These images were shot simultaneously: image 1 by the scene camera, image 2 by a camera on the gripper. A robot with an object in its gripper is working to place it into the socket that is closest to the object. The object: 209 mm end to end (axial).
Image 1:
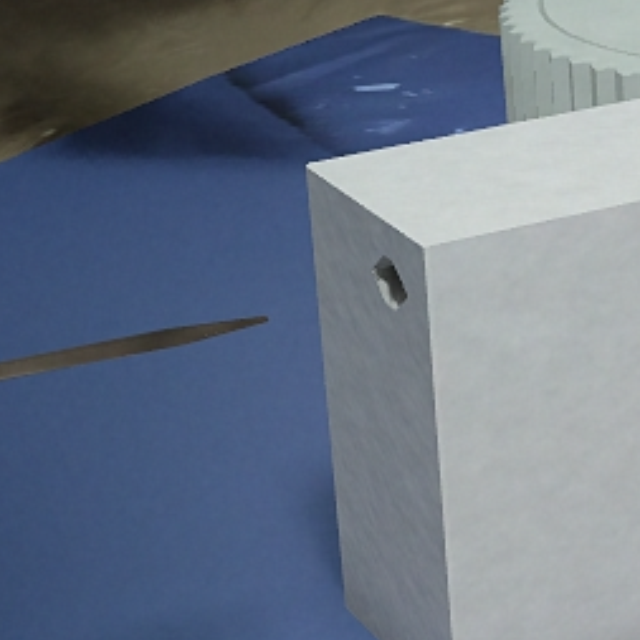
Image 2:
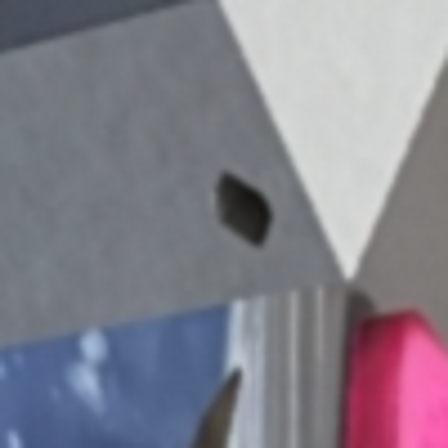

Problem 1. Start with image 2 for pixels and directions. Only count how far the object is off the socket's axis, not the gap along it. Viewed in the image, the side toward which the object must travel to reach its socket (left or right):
Left

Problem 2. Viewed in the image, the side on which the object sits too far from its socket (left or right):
Right

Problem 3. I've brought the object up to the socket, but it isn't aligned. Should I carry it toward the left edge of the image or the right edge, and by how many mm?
The left edge, 6.3 mm

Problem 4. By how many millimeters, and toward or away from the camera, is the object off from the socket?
3.6 mm away from the camera.
